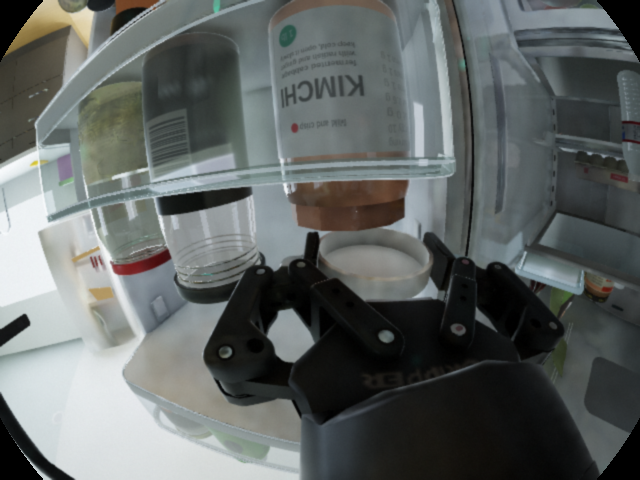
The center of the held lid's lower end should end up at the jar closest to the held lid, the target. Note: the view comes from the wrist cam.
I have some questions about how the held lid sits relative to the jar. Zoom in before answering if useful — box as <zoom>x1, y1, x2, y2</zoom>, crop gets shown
<zoom>180, 110, 490, 420</zoom>
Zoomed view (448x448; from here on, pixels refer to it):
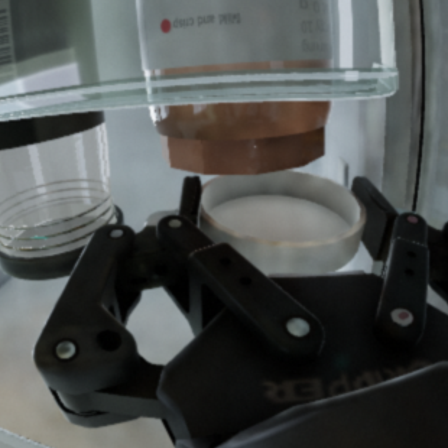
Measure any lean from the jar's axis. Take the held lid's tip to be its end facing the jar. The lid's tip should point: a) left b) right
a
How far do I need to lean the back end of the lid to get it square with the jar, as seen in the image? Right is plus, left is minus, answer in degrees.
5°
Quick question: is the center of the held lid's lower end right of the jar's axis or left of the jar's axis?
right
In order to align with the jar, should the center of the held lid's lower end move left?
yes
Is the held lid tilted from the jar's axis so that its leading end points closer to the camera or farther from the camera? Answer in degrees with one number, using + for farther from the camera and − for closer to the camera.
-4
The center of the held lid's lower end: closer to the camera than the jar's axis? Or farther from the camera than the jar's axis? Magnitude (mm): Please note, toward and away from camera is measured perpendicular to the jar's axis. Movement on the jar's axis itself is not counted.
Unclear from this view: somewhere between 4 mm closer and 7 mm farther. I'd look again from closer, or from another side.
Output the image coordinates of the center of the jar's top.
(243, 150)
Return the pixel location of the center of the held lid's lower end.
(281, 198)
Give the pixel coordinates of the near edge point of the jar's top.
(239, 175)
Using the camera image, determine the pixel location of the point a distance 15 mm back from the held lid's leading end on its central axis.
(278, 229)
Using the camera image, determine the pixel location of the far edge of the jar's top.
(246, 133)
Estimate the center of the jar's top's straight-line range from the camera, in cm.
15.1 cm
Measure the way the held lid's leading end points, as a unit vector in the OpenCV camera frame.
[0.00, -0.91, -0.41]
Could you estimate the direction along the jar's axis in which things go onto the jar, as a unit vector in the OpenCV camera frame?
[-0.09, -0.94, -0.34]
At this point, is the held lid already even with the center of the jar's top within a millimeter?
no
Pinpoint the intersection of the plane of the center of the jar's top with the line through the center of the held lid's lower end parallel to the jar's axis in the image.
(280, 149)
